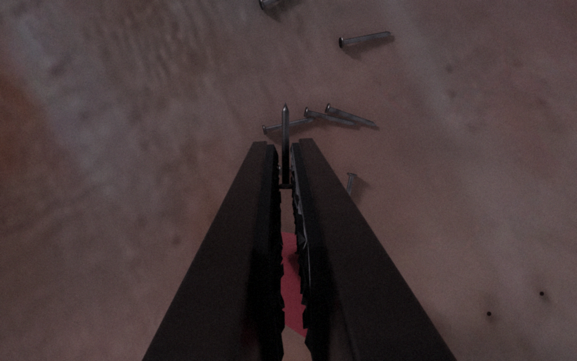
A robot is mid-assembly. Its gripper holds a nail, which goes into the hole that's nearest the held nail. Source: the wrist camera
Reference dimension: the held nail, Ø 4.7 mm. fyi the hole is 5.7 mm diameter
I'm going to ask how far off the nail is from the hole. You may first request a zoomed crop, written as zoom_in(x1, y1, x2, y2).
zoom_in(120, 50, 400, 330)
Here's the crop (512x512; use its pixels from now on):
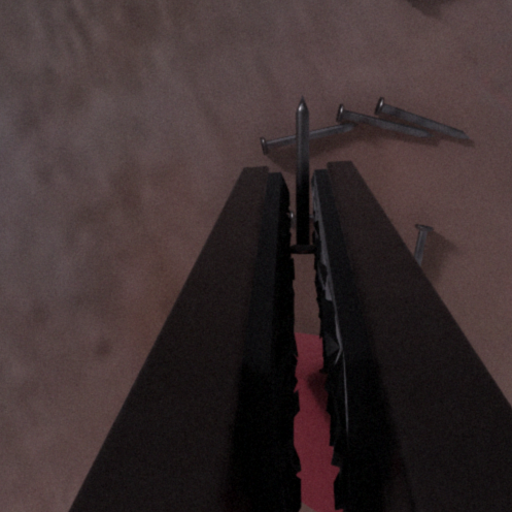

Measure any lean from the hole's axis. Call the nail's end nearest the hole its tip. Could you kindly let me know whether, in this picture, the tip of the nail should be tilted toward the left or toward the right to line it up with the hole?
The tip should be tilted toward the right.

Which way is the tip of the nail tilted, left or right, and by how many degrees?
Left, 8 degrees

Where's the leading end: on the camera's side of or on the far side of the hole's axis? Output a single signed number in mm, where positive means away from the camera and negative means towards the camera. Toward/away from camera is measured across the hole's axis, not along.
-3.1

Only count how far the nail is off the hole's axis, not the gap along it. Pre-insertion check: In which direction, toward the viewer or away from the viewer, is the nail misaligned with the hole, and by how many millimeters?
Toward the viewer, 3.1 mm
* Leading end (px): (302, 252)
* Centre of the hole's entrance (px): (335, 368)
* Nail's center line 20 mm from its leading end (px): (302, 122)
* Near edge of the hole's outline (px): (336, 373)
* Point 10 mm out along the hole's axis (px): (327, 307)
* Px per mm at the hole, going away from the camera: 1.5
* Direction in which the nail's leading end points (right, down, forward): [0.00, 1.00, 0.09]
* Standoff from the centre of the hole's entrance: 19.5 mm
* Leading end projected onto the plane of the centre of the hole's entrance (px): (320, 376)
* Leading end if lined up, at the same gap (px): (318, 249)
